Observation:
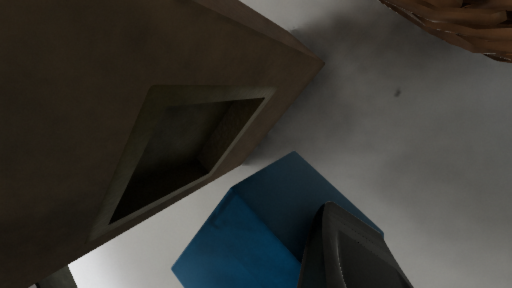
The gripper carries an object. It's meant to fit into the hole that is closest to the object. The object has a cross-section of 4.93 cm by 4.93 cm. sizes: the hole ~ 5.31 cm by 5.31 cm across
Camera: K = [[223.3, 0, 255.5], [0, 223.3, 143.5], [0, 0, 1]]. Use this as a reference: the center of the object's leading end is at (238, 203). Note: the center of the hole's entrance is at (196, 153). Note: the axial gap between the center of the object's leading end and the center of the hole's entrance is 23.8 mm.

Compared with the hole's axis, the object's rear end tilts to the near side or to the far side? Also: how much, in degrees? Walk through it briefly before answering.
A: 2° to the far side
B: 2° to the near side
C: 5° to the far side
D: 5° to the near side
Leading end at (238, 203)
30 mm back along its center line: (290, 261)
If it were straight, that would be at (289, 260)
The difference has a component of 1.7 px to the near side
At about 0.71 px/mm, that's 1.7 / 0.71 = 2.4 mm
Its rear end leans asin(2.4 / 30) = 5° that way, so its leading end points to the far side
Final answer: D
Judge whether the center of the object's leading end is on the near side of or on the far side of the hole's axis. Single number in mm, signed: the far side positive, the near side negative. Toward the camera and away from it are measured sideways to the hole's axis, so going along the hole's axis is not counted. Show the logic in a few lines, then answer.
Leading end at (238, 203), hole at (196, 153)
Gap along the axis ≈ 23.8 mm
Pushed straight in, it lands at (201, 162)
Its miss has a component of 9.8 px to the far side
Scale that way ≈ 0.76 px/mm
Offset = 9.8 / 0.76 = 12.9 mm
Final answer: 12.9
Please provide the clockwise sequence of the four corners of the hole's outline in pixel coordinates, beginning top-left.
(165, 106), (265, 97), (208, 173), (107, 225)
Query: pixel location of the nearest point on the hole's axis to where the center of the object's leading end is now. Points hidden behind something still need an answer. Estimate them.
(237, 200)
